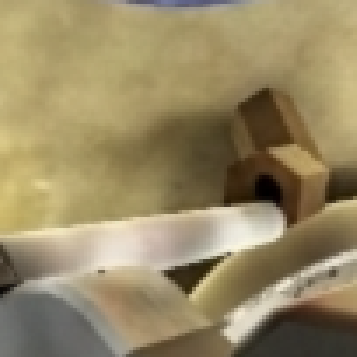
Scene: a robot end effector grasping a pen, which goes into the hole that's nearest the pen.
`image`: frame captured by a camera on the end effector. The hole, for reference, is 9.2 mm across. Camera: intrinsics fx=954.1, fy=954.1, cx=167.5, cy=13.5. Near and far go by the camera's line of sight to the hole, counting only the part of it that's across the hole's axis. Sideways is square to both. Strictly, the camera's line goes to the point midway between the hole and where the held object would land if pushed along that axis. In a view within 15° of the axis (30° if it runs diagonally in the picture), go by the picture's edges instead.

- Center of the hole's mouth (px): [261, 194]
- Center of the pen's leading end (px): [267, 221]
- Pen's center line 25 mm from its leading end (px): [230, 228]
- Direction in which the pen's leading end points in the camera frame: [0.38, 0.14, 0.91]
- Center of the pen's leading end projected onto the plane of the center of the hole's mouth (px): [268, 221]
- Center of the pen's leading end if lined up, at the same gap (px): [260, 194]
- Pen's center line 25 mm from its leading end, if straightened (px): [231, 237]

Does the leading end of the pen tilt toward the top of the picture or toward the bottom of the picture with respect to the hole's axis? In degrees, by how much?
4° down

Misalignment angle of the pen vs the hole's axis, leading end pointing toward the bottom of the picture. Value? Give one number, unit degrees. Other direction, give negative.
+4
